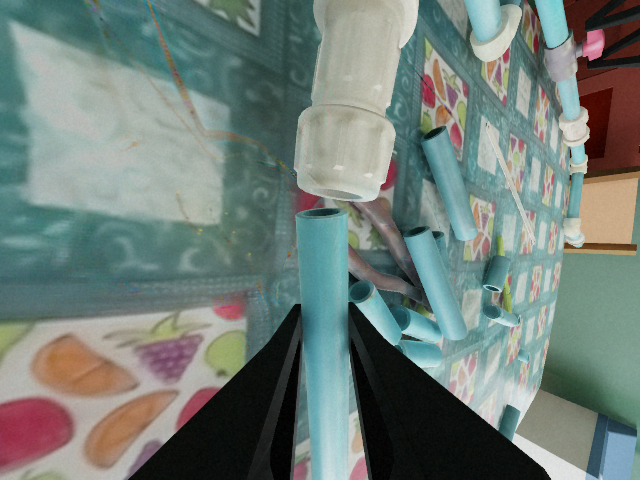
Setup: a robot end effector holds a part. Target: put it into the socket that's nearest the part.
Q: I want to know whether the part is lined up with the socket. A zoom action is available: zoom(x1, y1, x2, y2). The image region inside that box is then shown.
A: zoom(190, 130, 530, 470)
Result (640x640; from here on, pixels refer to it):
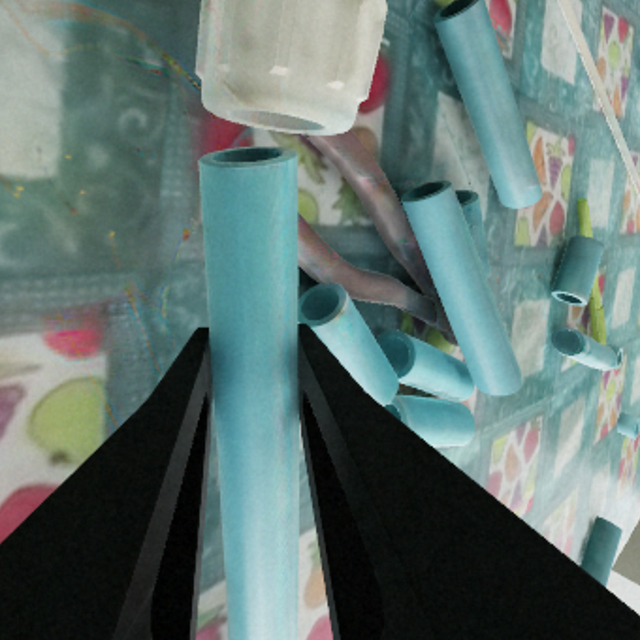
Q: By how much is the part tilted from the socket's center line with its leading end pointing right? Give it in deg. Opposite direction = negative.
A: -11
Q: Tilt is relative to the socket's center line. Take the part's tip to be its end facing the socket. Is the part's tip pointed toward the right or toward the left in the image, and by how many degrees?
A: Toward the left, 11°
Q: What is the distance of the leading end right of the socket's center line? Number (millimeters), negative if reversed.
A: -5.0
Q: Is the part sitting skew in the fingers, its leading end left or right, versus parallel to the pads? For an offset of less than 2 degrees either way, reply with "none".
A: none
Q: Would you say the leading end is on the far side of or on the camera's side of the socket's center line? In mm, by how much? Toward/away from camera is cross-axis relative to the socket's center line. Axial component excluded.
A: Unclear from this view: probably between 18.0 mm to the camera's side and 6.0 mm to the camera's side. I'd look again from closer, or from another side.
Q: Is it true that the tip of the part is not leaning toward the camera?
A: No
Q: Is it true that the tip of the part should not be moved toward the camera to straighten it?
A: Yes
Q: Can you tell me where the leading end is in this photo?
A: (247, 152)
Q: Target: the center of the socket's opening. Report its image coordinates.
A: (276, 121)
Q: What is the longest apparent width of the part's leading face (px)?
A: 99 px
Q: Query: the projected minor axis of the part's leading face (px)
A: 15 px
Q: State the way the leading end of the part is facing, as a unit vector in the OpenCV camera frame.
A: [-0.03, -0.96, -0.28]
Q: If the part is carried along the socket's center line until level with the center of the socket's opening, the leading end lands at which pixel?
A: (254, 111)
